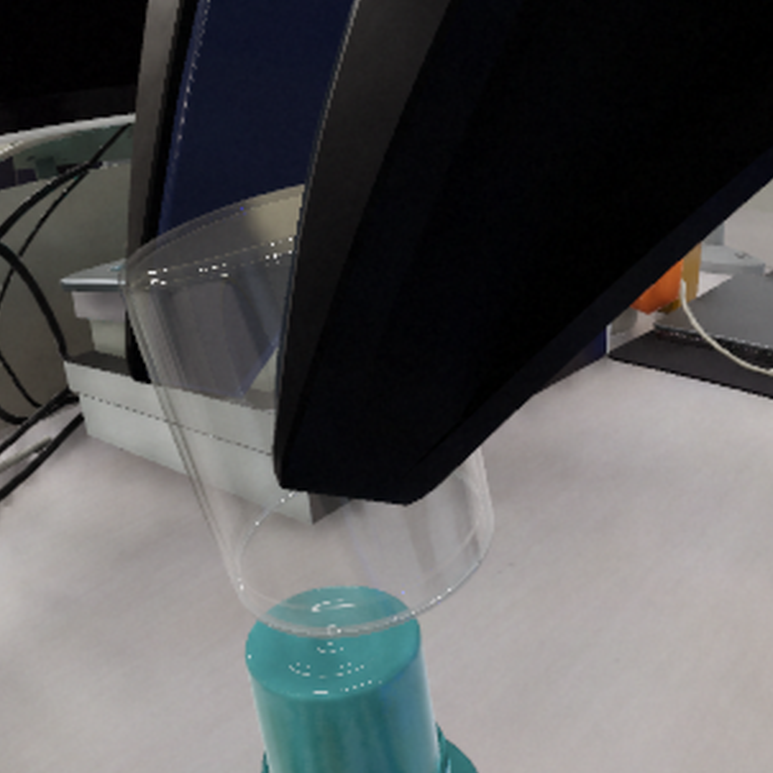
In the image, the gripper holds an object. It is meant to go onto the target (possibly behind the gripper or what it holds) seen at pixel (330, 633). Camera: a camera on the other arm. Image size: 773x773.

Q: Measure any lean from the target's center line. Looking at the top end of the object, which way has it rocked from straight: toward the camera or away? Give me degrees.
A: Toward the camera, 6°
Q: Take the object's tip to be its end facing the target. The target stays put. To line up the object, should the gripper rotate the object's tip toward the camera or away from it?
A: Rotate the tip 6° toward the camera.
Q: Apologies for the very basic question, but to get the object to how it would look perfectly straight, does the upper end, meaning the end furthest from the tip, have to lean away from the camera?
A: Yes
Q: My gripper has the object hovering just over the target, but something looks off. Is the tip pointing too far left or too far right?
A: Too far right.
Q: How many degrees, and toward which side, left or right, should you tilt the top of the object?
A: 9 degrees, right
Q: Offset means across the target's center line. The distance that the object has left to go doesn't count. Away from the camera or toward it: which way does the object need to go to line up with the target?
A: toward
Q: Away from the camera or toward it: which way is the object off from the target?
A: away
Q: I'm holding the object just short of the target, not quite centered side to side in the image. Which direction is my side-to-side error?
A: Rightward.
